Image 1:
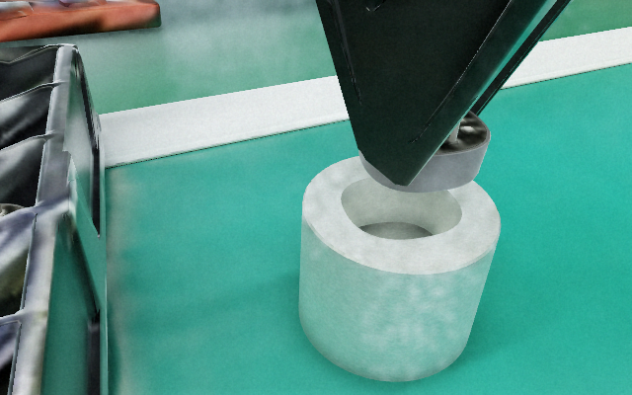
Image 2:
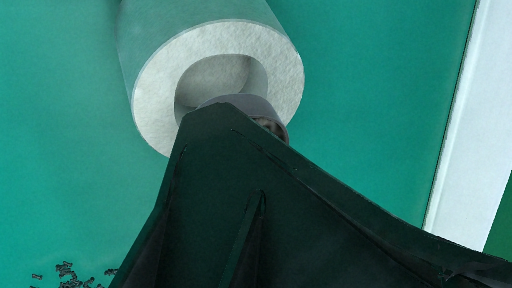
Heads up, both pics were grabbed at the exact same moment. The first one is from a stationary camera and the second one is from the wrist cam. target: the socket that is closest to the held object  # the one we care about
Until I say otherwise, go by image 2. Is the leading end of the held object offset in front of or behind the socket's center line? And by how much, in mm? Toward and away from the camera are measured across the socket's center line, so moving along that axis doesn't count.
2 mm behind
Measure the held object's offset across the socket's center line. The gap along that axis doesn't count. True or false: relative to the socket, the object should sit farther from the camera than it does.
False
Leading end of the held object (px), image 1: x=417, y=164
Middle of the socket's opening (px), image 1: x=400, y=204
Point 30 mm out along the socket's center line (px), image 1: x=419, y=89
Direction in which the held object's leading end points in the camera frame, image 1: [-0.05, 0.80, 0.59]
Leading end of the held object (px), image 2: x=229, y=133
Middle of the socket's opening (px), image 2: x=221, y=99
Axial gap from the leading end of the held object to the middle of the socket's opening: 12 mm
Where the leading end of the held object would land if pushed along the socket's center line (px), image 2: x=218, y=106
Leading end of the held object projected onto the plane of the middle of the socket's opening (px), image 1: x=410, y=204
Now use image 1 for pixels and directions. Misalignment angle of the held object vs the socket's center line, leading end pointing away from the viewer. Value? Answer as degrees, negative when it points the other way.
1
